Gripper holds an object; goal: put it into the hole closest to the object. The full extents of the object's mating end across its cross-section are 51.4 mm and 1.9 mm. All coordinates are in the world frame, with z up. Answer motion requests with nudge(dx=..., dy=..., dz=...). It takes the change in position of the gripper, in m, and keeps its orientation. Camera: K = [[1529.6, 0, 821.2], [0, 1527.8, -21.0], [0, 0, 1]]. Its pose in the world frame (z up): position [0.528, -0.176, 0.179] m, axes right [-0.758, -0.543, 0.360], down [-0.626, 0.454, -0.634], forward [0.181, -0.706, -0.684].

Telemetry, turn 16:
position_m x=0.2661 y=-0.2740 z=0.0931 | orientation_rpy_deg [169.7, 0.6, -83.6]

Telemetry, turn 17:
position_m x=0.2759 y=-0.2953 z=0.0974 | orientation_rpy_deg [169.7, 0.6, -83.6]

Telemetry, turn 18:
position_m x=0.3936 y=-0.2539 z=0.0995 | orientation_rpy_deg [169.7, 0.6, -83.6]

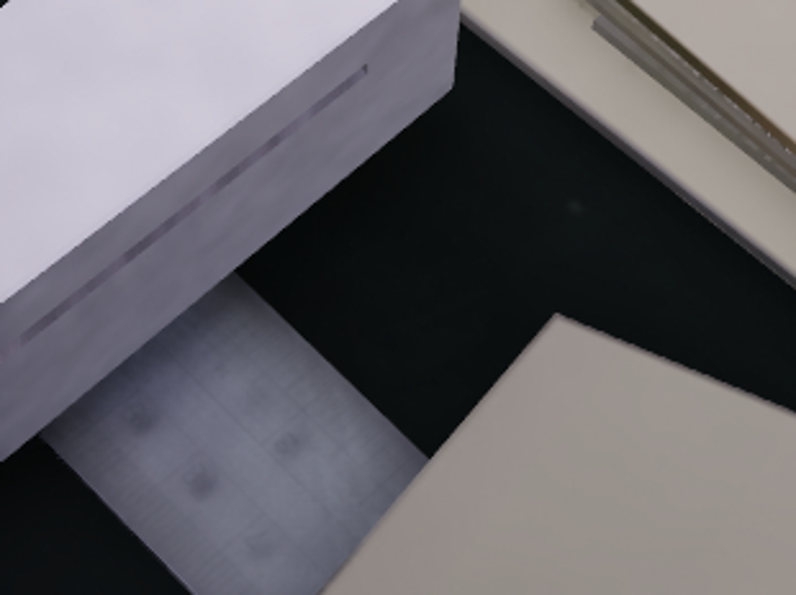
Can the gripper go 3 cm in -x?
nudge(dx=-0.0300, dy=0.0000, dz=0.0000)
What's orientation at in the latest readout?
[169.7, 0.6, -83.6]
